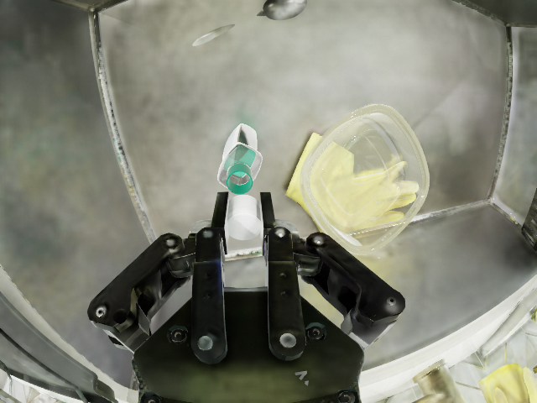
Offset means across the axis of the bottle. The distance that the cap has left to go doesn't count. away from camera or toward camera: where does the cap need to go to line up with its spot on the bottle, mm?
toward camera, 4.8 mm
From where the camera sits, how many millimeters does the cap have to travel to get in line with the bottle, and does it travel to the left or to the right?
2.2 mm, to the left
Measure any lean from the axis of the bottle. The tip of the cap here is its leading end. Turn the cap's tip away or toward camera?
away
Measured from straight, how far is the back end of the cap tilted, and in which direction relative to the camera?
8°, away from the camera
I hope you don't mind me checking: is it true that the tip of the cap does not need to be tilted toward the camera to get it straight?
Yes
